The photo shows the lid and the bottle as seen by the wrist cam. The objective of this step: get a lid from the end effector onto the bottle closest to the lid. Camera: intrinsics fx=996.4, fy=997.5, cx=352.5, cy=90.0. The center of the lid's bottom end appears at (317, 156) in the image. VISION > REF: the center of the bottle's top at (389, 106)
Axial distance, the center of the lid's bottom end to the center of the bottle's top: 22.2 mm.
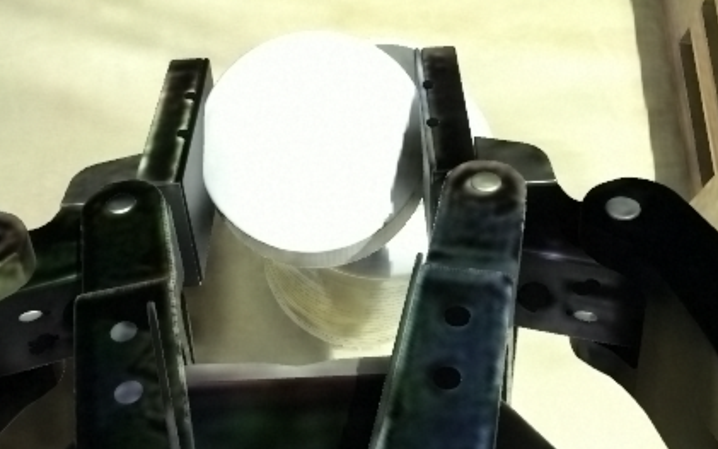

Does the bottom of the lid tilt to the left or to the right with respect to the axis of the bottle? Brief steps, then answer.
Bottom at (317, 156)
10 mm back along its center line: (312, 138)
If it were straight, that would be at (318, 132)
The difference has a component of 5.0 px to the left
At about 5.89 px/mm, that's 5.0 / 5.89 = 0.8 mm
Its tail end leans asin(0.8 / 10) = 5° that way, so its bottom points to the right
Answer: right
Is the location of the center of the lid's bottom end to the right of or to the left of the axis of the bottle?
left
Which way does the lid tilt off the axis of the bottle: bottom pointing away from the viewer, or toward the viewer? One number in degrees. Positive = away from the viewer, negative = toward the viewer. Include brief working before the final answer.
If it were straight, the lid would be seen about 25° from end-on
It's seen about 18° from end-on
Its tail end leans 25 - 18 = 7° toward the viewer, so its bottom points away from the viewer
Answer: 7
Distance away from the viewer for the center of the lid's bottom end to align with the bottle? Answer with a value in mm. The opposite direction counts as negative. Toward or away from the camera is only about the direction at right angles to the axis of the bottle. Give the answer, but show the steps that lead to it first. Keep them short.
Bottom at (317, 156), bottle at (389, 106)
Gap along the axis ≈ 22.2 mm
Pushed straight on, it lands at (314, 203)
Its miss has a component of 105.6 px toward the viewer
Scale that way ≈ 4.45 px/mm
Offset = 105.6 / 4.45 = 23.7 mm
Answer: 23.7
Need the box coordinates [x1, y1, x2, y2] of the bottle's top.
[306, 35, 472, 184]
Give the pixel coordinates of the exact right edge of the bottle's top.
(472, 118)
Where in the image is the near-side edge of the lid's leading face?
(302, 267)
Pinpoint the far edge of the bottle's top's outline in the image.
(397, 36)
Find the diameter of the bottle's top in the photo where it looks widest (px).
167 px
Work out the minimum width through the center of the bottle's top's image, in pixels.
145 px
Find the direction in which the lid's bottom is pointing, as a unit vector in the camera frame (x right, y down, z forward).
[0.05, 0.37, 0.93]
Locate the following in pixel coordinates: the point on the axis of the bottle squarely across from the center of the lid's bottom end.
(400, 52)
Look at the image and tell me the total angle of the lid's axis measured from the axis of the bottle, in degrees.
9 degrees
